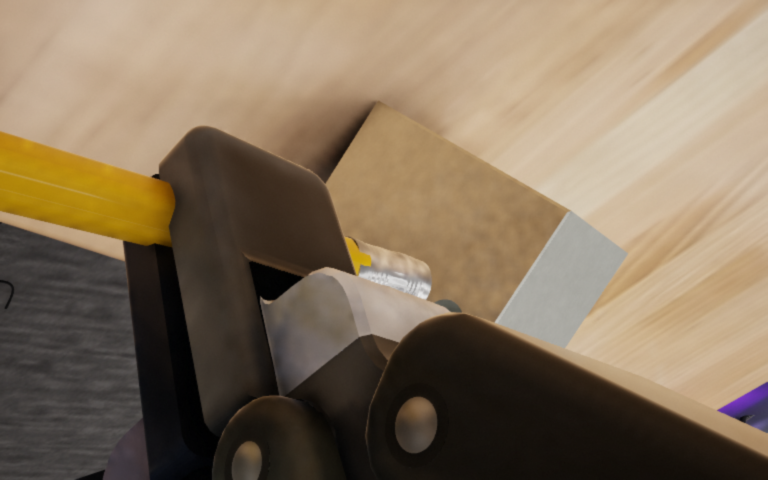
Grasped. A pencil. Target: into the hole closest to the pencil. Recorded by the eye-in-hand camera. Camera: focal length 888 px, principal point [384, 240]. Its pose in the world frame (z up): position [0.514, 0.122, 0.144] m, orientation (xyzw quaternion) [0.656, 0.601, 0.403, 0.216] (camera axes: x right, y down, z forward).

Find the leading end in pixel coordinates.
[413, 284]

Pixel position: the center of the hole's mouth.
[440, 325]

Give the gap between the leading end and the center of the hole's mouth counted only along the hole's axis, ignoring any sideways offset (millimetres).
35

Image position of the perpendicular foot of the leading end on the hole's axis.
[320, 271]

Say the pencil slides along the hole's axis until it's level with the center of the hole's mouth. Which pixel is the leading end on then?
[528, 341]

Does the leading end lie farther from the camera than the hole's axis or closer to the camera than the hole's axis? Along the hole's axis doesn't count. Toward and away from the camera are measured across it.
Closer

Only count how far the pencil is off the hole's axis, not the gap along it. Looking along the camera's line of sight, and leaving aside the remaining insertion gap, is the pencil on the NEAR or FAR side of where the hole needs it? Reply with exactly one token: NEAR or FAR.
NEAR

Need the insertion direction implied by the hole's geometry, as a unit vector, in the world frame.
[0.74, 0.68, 0.00]

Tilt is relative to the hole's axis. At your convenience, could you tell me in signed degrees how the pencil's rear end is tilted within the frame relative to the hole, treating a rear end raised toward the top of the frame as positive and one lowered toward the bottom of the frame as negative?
-7.1°

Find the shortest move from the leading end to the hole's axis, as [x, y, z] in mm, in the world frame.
[10.4, -11.3, -13.1]
